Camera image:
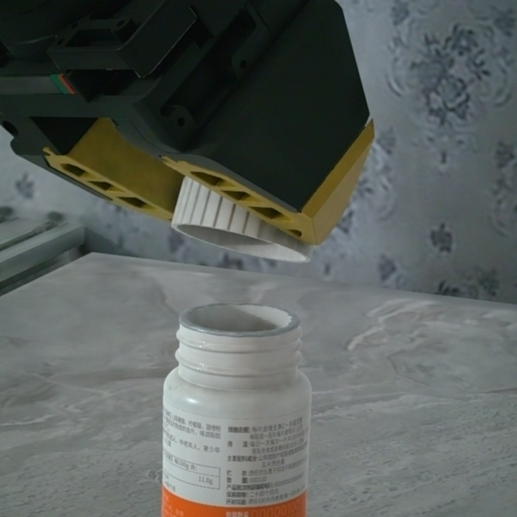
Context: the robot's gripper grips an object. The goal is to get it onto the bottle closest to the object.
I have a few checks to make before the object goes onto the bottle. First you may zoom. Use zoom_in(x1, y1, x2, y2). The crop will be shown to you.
zoom_in(150, 160, 390, 400)
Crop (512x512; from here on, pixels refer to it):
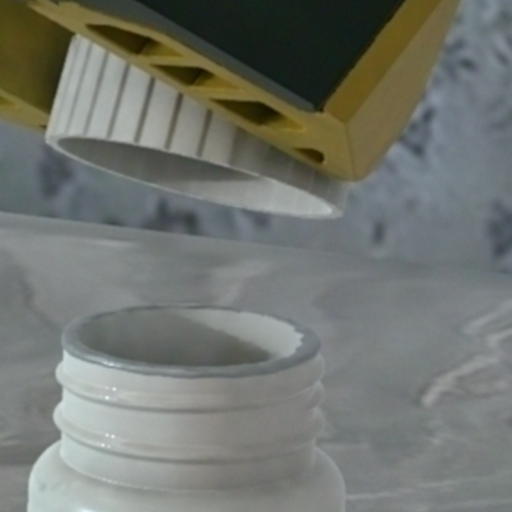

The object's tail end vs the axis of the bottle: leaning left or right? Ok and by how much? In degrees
right, 12.7 deg

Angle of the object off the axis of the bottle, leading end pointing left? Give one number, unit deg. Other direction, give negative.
+12.7

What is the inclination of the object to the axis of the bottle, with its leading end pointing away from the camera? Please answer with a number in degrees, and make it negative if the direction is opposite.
-20.7

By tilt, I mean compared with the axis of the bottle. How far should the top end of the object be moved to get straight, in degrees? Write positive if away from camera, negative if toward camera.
-20.7°

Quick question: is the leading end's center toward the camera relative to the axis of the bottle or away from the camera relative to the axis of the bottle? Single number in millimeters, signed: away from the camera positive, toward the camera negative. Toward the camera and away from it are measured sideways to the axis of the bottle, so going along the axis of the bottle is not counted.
0.0
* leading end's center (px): (193, 177)
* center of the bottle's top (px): (191, 335)
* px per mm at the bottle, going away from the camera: 1.9
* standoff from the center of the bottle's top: 22.1 mm
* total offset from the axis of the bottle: 0.2 mm
